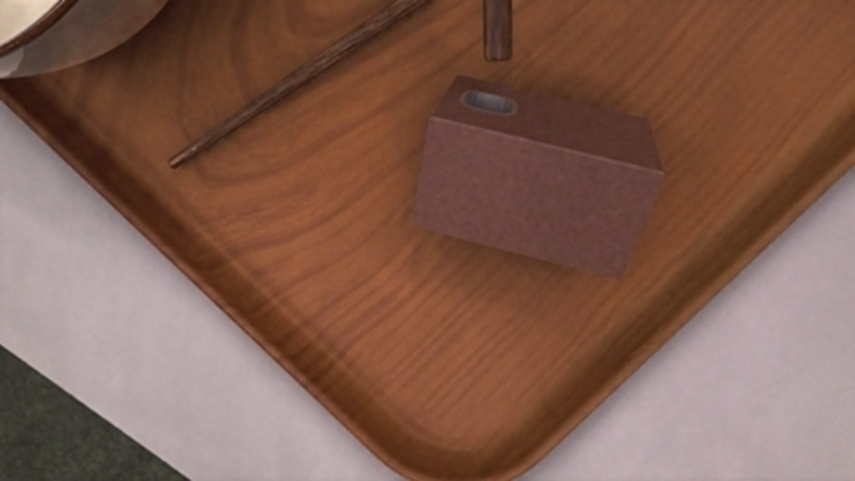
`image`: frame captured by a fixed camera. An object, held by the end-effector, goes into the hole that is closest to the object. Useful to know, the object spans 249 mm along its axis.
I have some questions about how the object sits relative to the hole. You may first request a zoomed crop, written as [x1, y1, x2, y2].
[420, 0, 580, 160]
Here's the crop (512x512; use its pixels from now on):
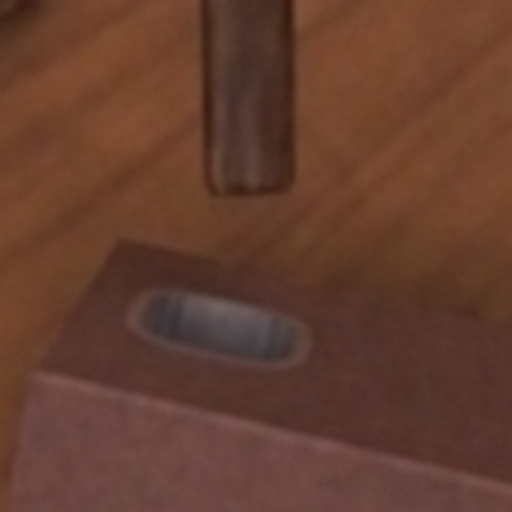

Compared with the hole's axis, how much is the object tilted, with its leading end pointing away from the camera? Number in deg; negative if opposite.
-16

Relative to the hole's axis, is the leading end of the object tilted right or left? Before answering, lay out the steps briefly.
Leading end at [250, 195]
10 mm back along its center line: [248, 38]
If it were straight, that would be at [285, 43]
The difference has a component of 37.8 px left
At about 15.24 px/mm, that's 37.8 / 15.24 = 2.5 mm
Its back end leans asin(2.5 / 10) = 14° that way, so its leading end points right
Final answer: right

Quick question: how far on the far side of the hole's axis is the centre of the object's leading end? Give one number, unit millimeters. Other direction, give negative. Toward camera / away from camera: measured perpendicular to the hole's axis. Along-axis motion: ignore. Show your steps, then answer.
Leading end at [250, 195], hole at [220, 327]
Gap along the axis ≈ 11.0 mm
Pushed straight in, it lands at [215, 347]
Its miss has a component of 21.0 px towards the camera
Scale that way ≈ 4.72 px/mm
Offset = 21.0 / 4.72 = 4.4 mm
Final answer: -4.4

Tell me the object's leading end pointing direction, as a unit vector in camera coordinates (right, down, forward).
[0.05, 0.96, 0.27]

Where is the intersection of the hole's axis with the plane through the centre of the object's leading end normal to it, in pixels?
[254, 177]
